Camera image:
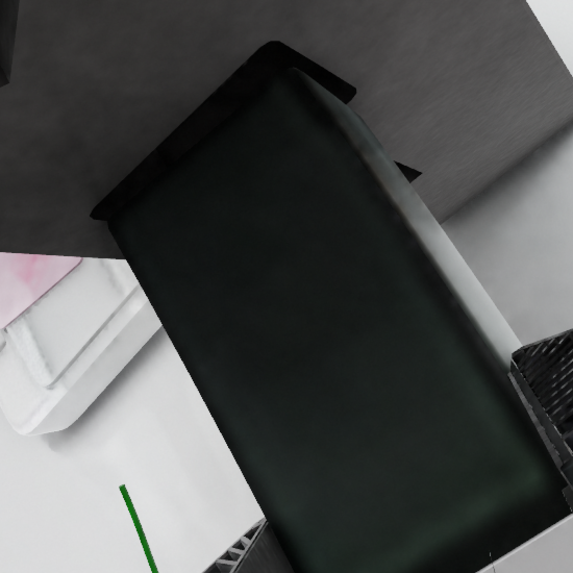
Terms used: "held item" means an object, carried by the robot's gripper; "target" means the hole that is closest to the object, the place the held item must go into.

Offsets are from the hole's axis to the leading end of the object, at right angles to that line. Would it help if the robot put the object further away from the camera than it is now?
No

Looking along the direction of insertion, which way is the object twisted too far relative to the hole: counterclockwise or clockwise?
clockwise

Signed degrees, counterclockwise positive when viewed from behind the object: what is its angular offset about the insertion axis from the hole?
-5.0

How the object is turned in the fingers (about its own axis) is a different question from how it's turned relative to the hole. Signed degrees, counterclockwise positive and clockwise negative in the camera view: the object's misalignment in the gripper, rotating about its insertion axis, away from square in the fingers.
8.4°

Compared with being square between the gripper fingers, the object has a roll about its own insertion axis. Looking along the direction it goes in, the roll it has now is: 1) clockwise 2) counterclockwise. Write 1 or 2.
2

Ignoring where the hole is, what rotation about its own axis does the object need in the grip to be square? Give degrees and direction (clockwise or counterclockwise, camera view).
8.4° clockwise
